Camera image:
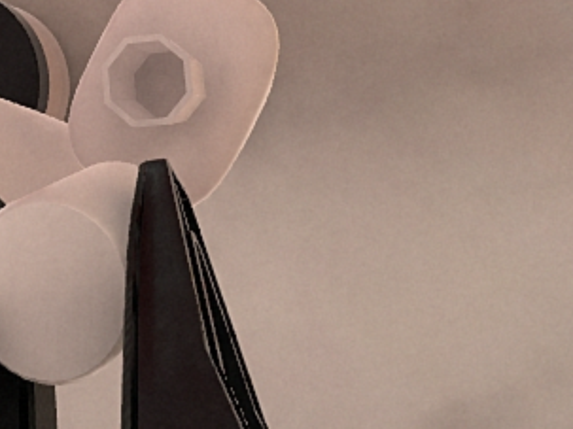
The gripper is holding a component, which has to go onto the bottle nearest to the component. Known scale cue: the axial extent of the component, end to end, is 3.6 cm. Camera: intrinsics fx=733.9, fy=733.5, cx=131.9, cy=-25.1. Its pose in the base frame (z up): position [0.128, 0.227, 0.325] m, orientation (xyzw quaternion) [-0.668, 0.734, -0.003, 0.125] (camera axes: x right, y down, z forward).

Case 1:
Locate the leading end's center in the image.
(116, 234)
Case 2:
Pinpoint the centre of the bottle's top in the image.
(146, 80)
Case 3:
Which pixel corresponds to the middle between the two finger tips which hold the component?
(75, 206)
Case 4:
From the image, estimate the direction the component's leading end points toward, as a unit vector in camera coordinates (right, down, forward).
[0.24, 0.13, 0.96]
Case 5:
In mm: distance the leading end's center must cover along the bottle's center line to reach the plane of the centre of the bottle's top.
Can't tell exactly from nearly end-on: about 11 to 28 mm. A look from the side would settle it.
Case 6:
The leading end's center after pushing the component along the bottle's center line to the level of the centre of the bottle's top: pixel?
(135, 217)
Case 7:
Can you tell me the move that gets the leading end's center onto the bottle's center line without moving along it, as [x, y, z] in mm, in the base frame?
[28.2, -4.7, 0.0]
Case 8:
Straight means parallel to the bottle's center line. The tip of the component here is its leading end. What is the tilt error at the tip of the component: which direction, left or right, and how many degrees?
Right, 4°
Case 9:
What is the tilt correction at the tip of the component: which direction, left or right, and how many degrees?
Left, 4°
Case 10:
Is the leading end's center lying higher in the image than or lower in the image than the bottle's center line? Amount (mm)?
Lower, 28 mm
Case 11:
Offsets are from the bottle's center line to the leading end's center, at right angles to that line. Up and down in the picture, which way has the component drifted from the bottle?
Down
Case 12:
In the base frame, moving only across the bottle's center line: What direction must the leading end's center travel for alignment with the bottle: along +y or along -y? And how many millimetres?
-y, 5 mm
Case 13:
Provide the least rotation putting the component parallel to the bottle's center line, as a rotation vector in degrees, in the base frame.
[4, 2, 0]
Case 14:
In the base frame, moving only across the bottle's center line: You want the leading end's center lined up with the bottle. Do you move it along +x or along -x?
+x
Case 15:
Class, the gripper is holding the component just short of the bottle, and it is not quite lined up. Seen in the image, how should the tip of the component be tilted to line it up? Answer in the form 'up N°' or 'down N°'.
down 2°
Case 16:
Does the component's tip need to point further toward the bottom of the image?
Yes
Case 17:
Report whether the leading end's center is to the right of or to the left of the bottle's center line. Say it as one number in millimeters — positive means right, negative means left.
-2
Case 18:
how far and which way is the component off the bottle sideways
2 mm left
